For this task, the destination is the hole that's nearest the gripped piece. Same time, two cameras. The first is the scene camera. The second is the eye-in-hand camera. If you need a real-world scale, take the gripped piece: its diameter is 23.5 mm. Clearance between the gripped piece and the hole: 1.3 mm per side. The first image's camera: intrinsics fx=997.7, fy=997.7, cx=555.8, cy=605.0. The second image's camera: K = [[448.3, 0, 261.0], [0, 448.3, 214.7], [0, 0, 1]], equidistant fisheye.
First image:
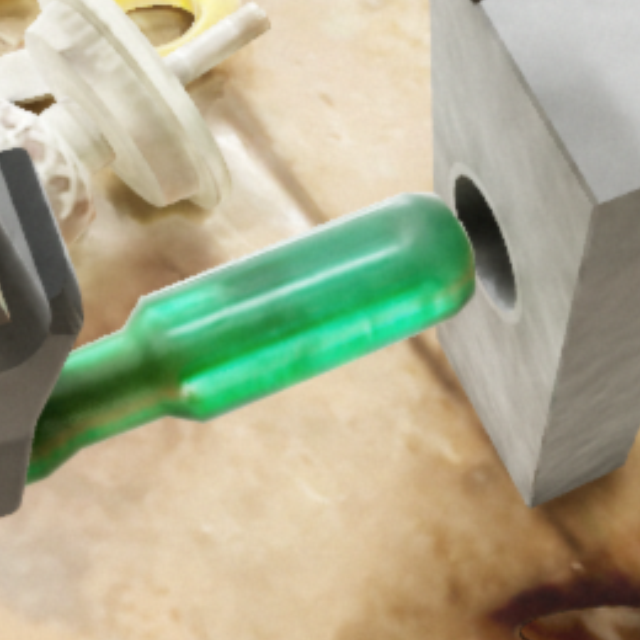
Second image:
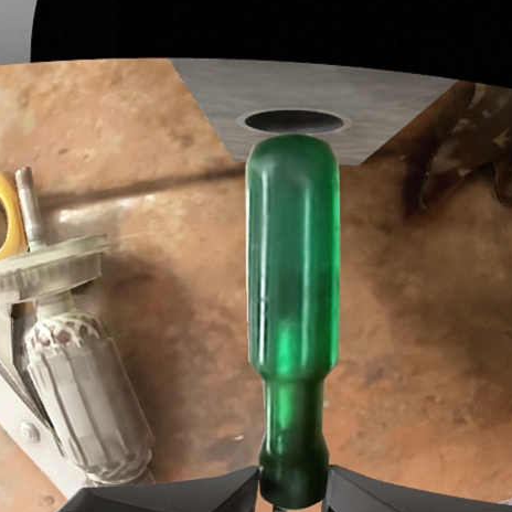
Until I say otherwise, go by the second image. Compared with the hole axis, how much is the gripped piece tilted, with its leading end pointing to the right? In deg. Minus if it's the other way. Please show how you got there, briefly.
Leading end at (291, 135)
50 mm back along its center line: (292, 332)
If it were straight, that would be at (287, 331)
The difference has a component of 5.9 px to the right
At about 3.94 px/mm, that's 5.9 / 3.94 = 1.5 mm
Its rear end leans asin(1.5 / 50) = 2° that way, so its leading end points to the left
Answer: -2

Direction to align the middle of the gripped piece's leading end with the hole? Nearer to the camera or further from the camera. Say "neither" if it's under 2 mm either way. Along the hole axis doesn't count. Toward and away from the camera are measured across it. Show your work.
The second image: leading end at (291, 135), hole at (294, 123)
The first image: leading end at (464, 241), hole at (484, 245)
Let g be the gap along the axis, d the offset away from the second image's camera, and s the offset to the right in the second image
s ≈ -0.6 mm
In the second image it looks 3.2 mm out along the axis: 0.97 g + 0.24 d = 3.2
In the first image it looks -1.9 mm across the axis (down is positive): 0.54 d + 0.84 s = -1.9
Solving: g = 3.9 mm, d = -2.6 mm
Answer: Further

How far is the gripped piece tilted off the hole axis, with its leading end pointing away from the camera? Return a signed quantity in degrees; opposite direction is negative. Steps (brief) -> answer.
If it were straight, the gripped piece would be seen about 78° from end-on
It's seen about 76° from end-on
Its rear end leans 78 - 76 = 2° nearer to the camera, so its leading end points further from the camera
Answer: 2
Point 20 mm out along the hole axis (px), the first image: (388, 283)
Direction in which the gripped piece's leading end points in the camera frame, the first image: [0.86, -0.44, 0.24]
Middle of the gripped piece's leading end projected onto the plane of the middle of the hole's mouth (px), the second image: (292, 120)
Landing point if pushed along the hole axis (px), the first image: (483, 234)
